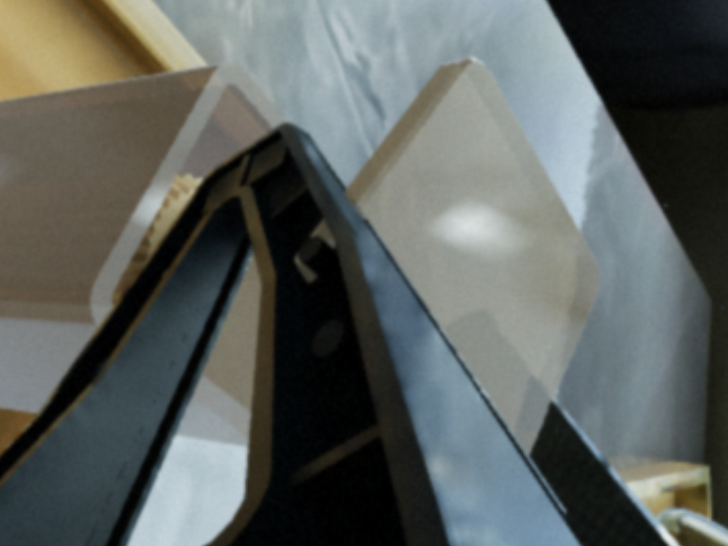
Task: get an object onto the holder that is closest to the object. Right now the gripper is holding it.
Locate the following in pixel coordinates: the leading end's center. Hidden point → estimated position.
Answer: x=460, y=278
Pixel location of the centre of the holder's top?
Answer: x=253, y=256
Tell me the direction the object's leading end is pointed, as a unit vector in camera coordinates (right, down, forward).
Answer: [-0.73, 0.13, 0.67]
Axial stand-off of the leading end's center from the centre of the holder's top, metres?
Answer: 0.0289 m
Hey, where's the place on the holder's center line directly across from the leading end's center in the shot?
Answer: x=445, y=255
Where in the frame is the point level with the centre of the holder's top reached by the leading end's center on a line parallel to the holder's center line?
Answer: x=270, y=276
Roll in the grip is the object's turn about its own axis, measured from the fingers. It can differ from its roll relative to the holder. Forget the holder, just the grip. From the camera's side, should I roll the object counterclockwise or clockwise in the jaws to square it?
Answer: counterclockwise
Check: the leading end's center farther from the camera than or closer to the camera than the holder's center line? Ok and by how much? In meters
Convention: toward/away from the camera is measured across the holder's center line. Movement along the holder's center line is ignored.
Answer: Farther, 0.0036 m
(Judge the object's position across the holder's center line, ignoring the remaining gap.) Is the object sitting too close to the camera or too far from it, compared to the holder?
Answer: Too far
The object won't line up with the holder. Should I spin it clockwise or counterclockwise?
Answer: Spin it 13° counterclockwise.
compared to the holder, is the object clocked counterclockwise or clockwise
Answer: clockwise
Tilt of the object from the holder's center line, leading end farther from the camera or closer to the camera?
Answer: Farther
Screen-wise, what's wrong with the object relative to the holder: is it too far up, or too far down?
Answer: It's too far down on the screen.
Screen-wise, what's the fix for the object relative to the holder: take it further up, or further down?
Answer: Take it further up on the screen.
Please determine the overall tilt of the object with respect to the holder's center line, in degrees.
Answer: 10°
